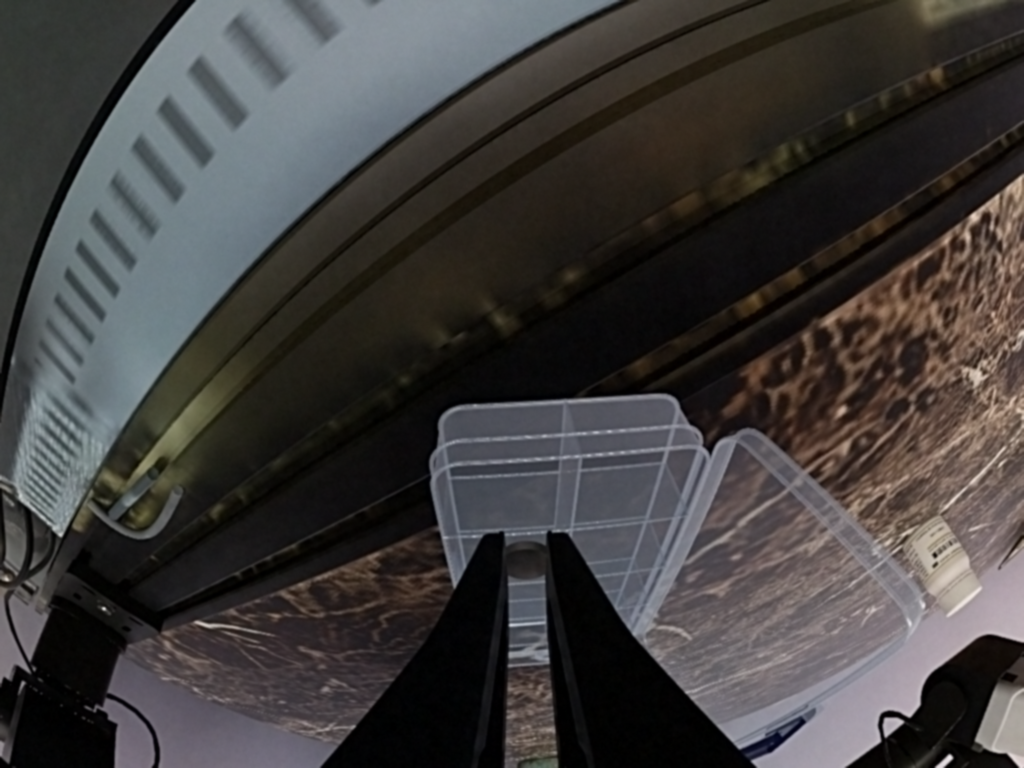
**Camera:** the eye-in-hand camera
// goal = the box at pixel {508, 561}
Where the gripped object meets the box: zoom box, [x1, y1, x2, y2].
[340, 340, 680, 680]
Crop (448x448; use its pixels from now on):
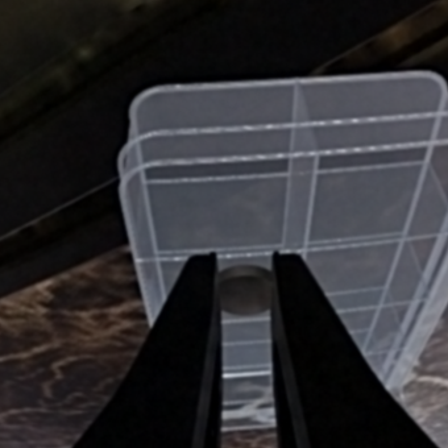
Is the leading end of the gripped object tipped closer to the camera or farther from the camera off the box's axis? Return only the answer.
Farther
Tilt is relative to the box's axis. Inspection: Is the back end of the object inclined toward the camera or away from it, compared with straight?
The back end is inclined 5° toward the camera.
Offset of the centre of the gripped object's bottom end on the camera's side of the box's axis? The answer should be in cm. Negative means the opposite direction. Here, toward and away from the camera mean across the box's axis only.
1.2
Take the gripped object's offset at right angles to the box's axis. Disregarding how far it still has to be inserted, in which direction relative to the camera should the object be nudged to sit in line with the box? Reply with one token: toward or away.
away
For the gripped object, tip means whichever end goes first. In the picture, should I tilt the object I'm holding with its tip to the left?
Yes
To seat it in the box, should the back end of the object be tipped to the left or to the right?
right
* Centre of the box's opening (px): (222, 292)
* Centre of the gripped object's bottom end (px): (245, 280)
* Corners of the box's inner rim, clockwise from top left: (138, 260), (302, 251), (293, 315), (153, 324)
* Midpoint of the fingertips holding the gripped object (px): (244, 276)
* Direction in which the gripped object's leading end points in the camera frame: [0.01, -0.51, 0.86]
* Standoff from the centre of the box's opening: 0.5 cm
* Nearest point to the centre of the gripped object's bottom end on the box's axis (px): (223, 314)
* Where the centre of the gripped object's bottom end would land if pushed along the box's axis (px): (242, 256)
